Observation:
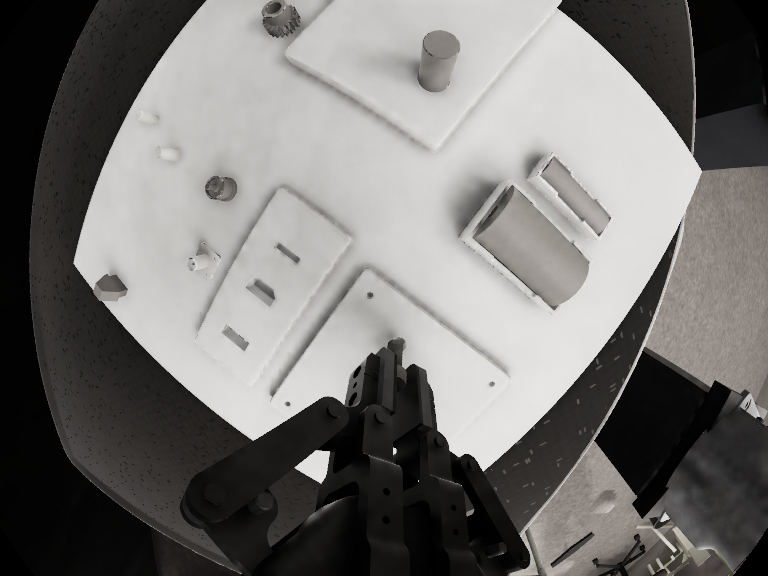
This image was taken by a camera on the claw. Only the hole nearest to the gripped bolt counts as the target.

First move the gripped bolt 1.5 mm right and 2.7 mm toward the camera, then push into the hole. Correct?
Not yet. That move goes the wrong way. Tilt the gripped bolt's rear end 21° toward the camera, pivoting on its leading end. Move the gripped bolt 1.5 mm right and 2.7 mm away from the camera. Then push it straight in.
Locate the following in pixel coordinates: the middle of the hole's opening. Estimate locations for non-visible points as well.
(398, 344)
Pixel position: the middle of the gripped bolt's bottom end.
(395, 344)
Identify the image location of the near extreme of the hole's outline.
(398, 337)
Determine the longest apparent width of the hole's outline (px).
16
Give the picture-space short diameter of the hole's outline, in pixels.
15
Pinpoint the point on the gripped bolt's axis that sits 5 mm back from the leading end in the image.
(394, 350)
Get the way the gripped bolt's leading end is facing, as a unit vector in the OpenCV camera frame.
[0.07, -0.54, 0.84]
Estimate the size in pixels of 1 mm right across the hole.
1.8
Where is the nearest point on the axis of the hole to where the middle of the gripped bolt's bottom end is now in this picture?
(397, 349)
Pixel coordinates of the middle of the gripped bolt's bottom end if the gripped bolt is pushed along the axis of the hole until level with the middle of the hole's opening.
(395, 340)
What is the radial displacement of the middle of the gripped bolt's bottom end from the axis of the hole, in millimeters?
3.1
